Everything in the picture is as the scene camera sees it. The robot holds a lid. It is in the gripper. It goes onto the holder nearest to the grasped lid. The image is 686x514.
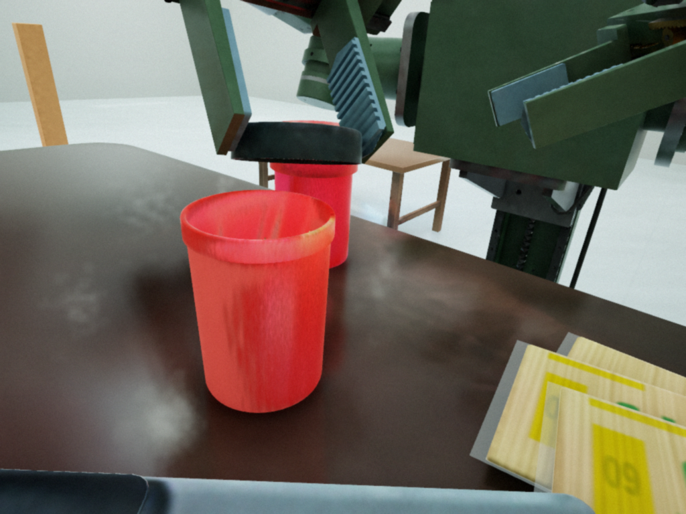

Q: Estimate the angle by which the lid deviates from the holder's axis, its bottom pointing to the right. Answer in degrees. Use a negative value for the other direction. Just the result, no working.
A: -1
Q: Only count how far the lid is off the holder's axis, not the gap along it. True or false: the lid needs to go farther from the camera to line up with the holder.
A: False
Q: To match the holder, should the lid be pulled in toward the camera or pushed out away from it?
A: Pulled in
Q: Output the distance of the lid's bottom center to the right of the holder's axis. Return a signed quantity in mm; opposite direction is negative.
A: +14
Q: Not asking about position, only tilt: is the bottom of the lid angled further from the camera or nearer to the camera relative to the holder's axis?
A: Nearer
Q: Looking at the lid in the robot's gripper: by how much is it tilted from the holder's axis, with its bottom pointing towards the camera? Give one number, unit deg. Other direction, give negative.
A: +15
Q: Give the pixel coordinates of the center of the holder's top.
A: (260, 211)
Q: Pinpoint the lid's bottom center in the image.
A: (297, 161)
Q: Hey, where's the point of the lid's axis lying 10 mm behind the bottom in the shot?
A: (297, 136)
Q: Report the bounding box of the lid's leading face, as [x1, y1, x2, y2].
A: [230, 157, 361, 164]
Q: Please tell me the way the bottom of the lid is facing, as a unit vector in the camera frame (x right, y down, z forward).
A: [-0.03, 0.98, 0.18]
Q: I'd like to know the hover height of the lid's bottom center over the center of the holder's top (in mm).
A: 8 mm
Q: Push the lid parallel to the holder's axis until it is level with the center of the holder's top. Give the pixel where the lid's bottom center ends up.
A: (297, 182)
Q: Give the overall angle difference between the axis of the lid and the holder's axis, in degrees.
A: 15 deg
